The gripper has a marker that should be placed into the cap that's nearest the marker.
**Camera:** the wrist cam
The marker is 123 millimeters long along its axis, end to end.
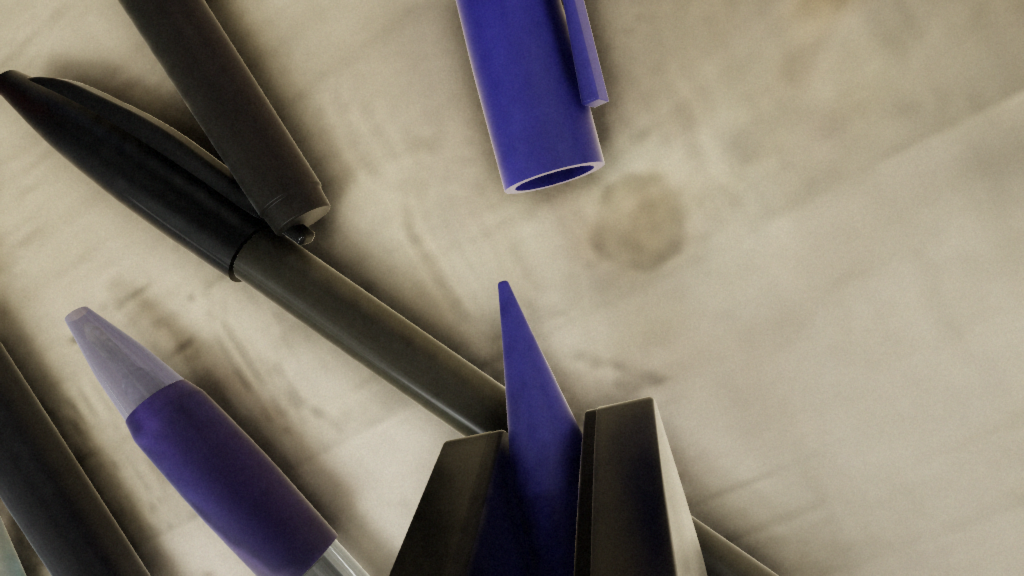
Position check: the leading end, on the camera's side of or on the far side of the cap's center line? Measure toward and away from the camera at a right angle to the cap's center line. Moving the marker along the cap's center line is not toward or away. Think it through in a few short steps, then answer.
Leading end at (502, 281), cap at (554, 178)
Gap along the axis ≈ 9.8 mm
Pushed straight in, it lands at (477, 187)
Its miss has a component of 11.6 px towards the camera
Scale that way ≈ 1.43 px/mm
Offset = 11.6 / 1.43 = 8.1 mm
Final answer: camera's side
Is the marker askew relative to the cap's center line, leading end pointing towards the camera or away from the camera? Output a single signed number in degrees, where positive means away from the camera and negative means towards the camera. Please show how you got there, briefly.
If it were straight, the marker would be seen about 90° from end-on
It's seen about 84° from end-on
Its rear end leans 90 - 84 = 6° towards the camera, so its leading end points away from the camera
Final answer: +6
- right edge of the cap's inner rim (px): (594, 167)
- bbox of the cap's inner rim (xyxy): [515, 165, 594, 190]
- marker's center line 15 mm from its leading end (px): (541, 426)
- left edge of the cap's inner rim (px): (514, 189)
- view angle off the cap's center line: 82°
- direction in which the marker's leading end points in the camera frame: [-0.26, -0.96, 0.08]
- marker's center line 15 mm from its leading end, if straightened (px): (540, 423)
